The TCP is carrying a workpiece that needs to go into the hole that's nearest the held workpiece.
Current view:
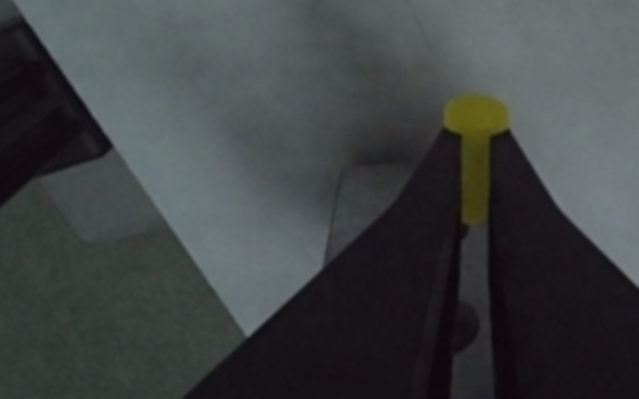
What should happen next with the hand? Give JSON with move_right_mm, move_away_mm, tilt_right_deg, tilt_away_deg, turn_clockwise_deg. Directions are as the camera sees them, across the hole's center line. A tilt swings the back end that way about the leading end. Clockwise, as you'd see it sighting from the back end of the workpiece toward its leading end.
{"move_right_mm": -6.8, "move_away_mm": 2.8, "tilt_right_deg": -6, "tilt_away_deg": 3, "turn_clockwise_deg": 0}
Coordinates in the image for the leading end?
(469, 217)
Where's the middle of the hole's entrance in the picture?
(445, 324)
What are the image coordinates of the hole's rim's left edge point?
(410, 328)
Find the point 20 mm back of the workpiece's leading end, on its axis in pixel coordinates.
(475, 129)
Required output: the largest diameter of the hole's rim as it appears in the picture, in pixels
69 px
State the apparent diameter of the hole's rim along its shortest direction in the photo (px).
57 px
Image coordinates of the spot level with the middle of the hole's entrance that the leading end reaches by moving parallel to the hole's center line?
(478, 332)
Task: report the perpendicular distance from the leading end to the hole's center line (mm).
7.3 mm
